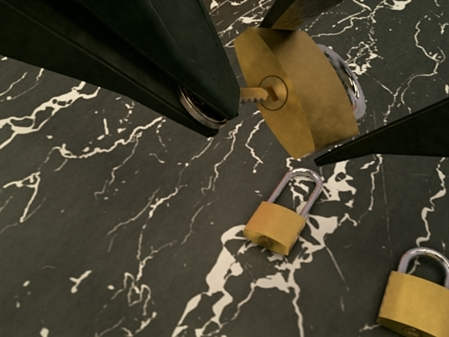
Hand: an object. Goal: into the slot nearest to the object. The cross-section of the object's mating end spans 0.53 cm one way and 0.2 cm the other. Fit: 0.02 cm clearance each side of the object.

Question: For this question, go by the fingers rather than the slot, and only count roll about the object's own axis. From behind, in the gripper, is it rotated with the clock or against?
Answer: against
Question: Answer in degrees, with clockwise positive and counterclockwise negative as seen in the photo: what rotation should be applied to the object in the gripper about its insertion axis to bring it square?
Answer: +10°
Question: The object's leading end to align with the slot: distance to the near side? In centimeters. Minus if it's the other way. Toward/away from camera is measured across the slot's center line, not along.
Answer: 0.06
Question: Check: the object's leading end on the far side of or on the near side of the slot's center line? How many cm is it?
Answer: Far side, 0.06 cm
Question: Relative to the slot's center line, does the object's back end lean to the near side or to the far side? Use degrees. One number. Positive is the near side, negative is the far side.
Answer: 0
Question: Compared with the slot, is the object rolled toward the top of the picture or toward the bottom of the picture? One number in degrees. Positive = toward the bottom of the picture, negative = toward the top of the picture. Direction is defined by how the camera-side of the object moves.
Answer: -8
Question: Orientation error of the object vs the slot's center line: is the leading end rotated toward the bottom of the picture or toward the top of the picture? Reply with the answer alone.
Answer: Down
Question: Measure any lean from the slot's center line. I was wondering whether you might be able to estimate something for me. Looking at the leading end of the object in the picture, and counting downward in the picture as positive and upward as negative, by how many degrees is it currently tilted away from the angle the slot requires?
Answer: +3°
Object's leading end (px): [265, 93]
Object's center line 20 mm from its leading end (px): [229, 95]
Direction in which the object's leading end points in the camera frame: [0.60, -0.15, 0.79]
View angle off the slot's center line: 31°
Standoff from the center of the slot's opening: 0.36 cm
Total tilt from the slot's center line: 3°
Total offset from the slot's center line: 0.06 cm
